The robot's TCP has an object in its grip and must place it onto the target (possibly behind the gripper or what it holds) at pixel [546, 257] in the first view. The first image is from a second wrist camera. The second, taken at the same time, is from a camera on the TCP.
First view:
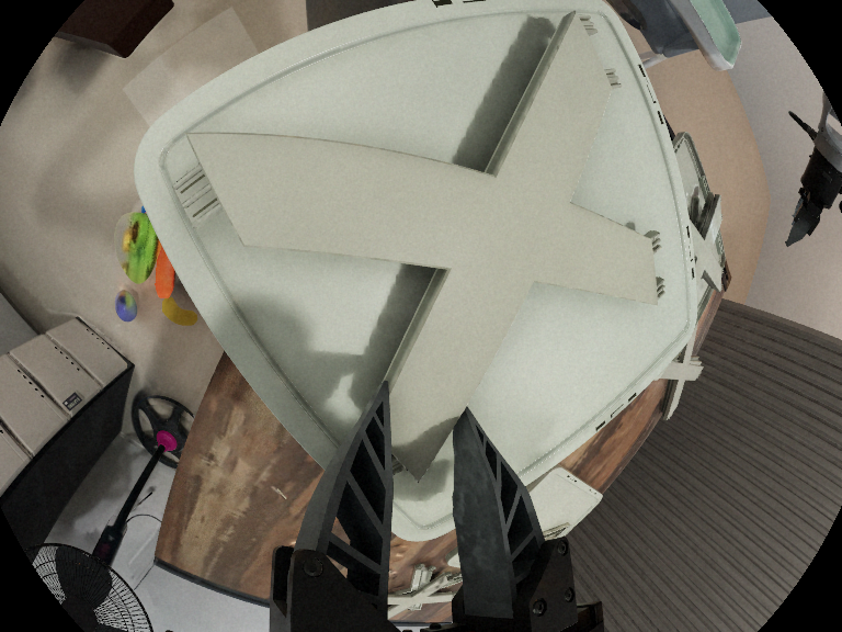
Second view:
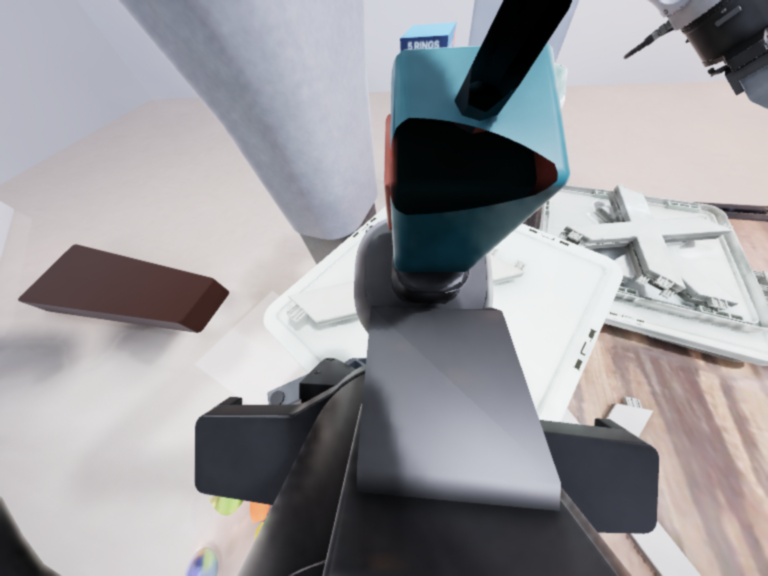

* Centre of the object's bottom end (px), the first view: (502, 229)
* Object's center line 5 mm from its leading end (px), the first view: (510, 230)
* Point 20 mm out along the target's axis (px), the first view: (578, 263)
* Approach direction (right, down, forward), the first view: [-0.27, -0.26, 0.93]
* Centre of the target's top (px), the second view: (437, 291)
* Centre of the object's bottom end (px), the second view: (405, 288)
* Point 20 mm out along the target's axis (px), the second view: (439, 279)
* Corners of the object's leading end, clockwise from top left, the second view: (282, 308), (399, 205), (525, 269), (417, 435)
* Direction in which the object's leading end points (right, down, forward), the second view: [0.05, 0.51, 0.86]
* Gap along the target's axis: 8.9 mm
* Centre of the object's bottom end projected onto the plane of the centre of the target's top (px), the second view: (406, 293)
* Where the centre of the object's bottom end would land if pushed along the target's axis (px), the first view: (490, 229)

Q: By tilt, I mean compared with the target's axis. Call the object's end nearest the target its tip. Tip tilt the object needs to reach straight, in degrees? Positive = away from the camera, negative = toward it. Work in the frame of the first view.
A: +2.2°

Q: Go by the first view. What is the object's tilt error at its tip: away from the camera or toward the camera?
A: The tip is off by 2.2° toward the camera.

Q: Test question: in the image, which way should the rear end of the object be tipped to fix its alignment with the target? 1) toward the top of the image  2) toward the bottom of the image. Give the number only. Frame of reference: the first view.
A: 1

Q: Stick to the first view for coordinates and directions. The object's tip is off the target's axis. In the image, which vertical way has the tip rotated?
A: Up

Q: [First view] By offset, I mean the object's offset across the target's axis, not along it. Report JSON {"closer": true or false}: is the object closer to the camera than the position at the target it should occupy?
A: {"closer": true}

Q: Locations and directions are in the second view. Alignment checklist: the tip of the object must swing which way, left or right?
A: right

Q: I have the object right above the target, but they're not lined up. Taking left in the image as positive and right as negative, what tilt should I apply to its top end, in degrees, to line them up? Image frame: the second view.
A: 3.1°
